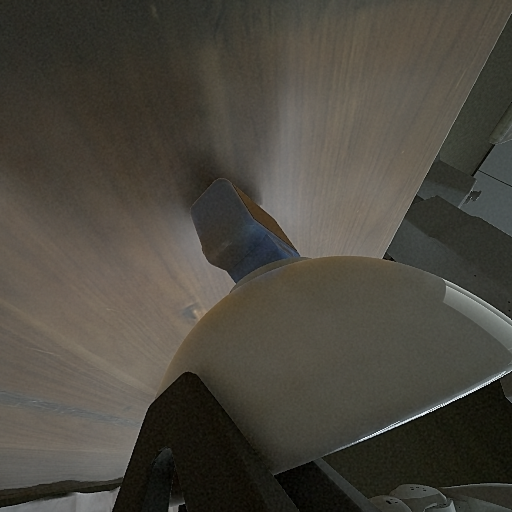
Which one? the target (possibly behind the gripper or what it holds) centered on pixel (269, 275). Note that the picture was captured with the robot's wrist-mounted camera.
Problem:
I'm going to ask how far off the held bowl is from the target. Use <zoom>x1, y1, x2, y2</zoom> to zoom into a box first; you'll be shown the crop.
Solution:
<zoom>140, 190, 430, 480</zoom>
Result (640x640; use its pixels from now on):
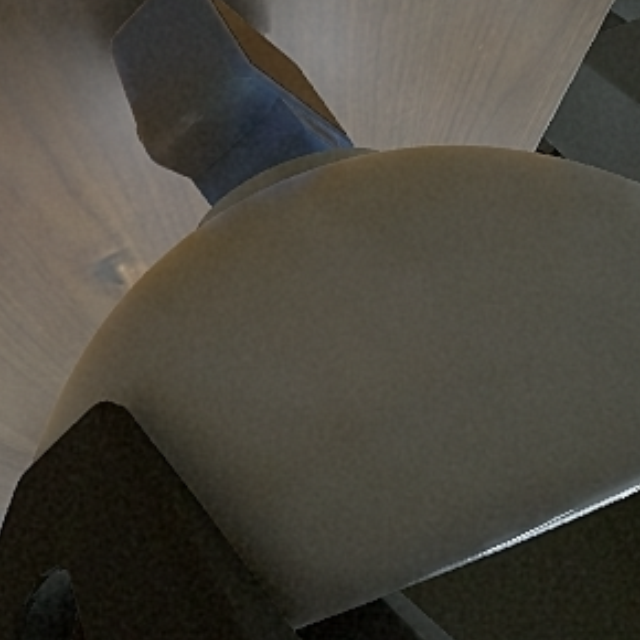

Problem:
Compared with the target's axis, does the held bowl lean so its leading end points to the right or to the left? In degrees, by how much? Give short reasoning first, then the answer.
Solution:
Leading end at [299, 216]
50 mm back along its center line: [387, 426]
If it were straight, that would be at [412, 412]
The difference has a component of 29.5 px to the left
At about 5.05 px/mm, that's 29.5 / 5.05 = 5.8 mm
Its tail end leans asin(5.8 / 50) = 7° that way, so its leading end points to the right
Answer: right, 7°

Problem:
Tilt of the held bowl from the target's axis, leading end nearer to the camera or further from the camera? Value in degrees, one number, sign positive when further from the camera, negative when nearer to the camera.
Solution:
-4

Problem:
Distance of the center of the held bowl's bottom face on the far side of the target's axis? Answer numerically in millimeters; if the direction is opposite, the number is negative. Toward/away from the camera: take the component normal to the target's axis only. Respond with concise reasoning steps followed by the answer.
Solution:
Leading end at [299, 216], target at [285, 187]
Gap along the axis ≈ 8.3 mm
Pushed straight on, it lands at [285, 191]
Its miss has a component of 3.6 px further from the camera
Scale that way ≈ 2.05 px/mm
Offset = 3.6 / 2.05 = 1.8 mm
Answer: 1.8

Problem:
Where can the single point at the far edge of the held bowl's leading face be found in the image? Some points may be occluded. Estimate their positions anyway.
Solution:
[320, 250]

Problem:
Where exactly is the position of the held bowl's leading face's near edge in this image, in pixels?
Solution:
[269, 167]

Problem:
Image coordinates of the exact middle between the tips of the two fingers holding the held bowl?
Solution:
[114, 437]

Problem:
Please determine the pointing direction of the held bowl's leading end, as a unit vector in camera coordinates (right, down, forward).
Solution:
[-0.31, -0.77, 0.55]

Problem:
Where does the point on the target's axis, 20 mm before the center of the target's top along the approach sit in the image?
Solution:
[321, 249]

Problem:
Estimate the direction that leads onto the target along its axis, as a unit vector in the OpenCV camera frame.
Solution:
[-0.39, -0.68, 0.61]
